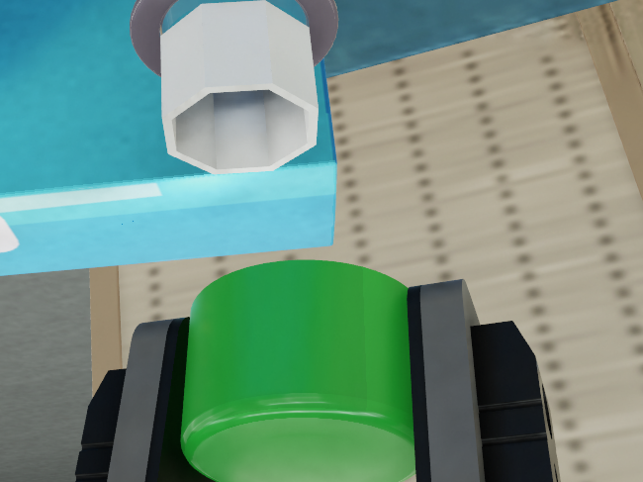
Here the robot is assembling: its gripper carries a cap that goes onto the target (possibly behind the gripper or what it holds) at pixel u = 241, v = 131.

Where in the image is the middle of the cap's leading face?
[306, 320]

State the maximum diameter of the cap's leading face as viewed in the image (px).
234

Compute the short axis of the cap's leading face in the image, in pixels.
111

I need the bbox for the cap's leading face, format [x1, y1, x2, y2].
[190, 259, 423, 371]

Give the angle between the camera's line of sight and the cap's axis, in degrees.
61.9

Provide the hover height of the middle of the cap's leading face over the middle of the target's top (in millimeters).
35

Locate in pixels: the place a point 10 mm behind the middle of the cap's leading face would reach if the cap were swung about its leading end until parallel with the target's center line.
[313, 393]

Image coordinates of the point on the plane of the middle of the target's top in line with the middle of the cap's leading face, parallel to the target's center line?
[286, 106]

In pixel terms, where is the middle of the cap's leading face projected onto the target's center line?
[255, 341]

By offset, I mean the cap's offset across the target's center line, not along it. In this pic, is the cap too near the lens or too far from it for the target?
Too near

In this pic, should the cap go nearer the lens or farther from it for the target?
Farther

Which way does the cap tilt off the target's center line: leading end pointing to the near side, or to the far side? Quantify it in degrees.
4.5° to the far side

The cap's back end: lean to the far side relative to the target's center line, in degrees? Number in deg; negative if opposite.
-4.5
